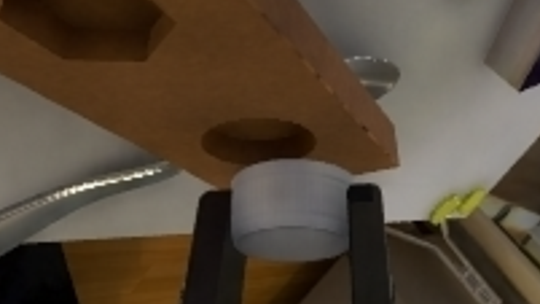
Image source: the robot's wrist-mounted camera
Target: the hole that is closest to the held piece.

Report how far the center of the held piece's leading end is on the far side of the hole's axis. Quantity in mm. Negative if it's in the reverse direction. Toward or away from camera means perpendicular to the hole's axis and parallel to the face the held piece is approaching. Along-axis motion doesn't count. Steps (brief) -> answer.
Leading end at (294, 185), hole at (259, 144)
Gap along the axis ≈ 15.6 mm
Pushed straight in, it lands at (293, 122)
Its miss has a component of 21.1 px to the near side
Scale that way ≈ 1.68 px/mm
Offset = 21.1 / 1.68 = 12.6 mm
=> -12.6
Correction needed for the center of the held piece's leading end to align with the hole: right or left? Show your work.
Leading end at (294, 185), hole at (259, 144)
Gap along the axis ≈ 15.6 mm
Pushed straight in, it lands at (293, 122)
Its miss has a component of 34.0 px right
Scale that way ≈ 3.96 px/mm
Offset = 34.0 / 3.96 = 8.6 mm
=> left
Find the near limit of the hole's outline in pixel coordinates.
(257, 118)
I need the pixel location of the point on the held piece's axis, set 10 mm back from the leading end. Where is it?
(293, 230)
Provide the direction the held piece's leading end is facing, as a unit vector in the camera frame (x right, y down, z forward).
[-0.01, -0.78, 0.63]
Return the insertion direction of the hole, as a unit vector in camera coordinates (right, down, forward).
[-0.05, -0.81, 0.58]
